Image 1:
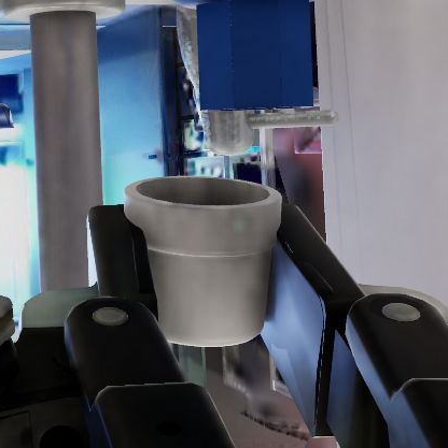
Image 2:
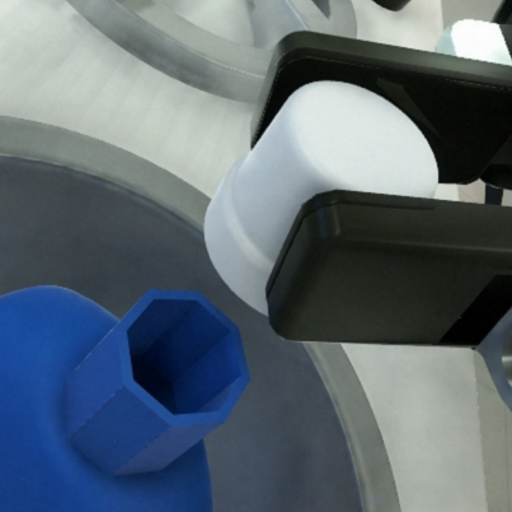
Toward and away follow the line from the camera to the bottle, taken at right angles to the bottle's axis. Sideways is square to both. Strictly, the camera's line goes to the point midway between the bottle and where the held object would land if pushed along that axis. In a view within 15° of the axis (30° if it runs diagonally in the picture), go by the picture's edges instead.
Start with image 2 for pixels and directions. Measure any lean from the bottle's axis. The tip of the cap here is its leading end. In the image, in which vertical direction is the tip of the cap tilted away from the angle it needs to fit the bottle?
Down

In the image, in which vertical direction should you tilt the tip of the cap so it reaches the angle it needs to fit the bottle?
Up

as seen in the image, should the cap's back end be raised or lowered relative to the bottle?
it should be lowered.

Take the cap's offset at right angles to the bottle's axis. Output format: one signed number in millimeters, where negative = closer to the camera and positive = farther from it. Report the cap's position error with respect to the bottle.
14.7

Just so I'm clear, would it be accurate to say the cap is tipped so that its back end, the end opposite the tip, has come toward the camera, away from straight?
Yes

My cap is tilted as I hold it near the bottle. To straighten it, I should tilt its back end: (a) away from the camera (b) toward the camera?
a

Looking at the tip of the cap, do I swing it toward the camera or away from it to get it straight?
Toward

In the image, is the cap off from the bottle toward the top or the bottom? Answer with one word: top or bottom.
top

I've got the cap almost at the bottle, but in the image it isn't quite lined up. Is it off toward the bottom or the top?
top
